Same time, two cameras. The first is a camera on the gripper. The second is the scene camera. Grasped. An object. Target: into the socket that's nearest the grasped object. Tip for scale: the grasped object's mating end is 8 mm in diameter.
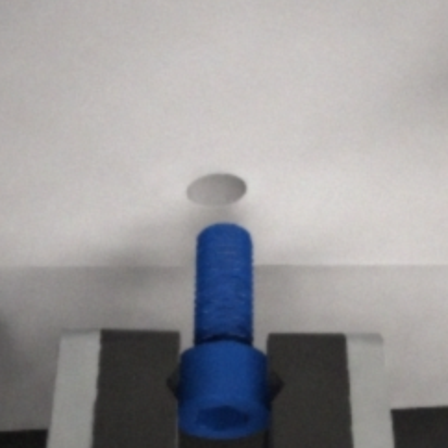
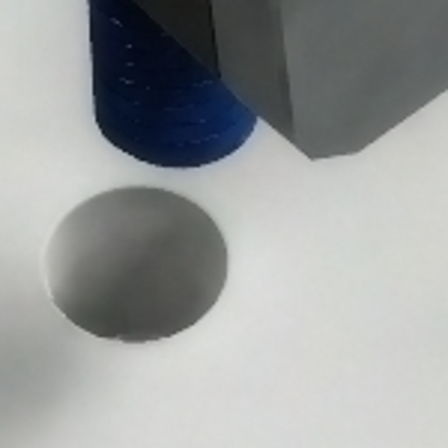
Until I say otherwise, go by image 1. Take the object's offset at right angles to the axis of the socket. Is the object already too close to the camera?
Yes

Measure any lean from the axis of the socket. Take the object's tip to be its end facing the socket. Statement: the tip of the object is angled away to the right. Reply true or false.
true

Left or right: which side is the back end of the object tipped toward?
Left

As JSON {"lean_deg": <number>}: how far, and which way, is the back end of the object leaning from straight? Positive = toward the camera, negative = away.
{"lean_deg": 6}
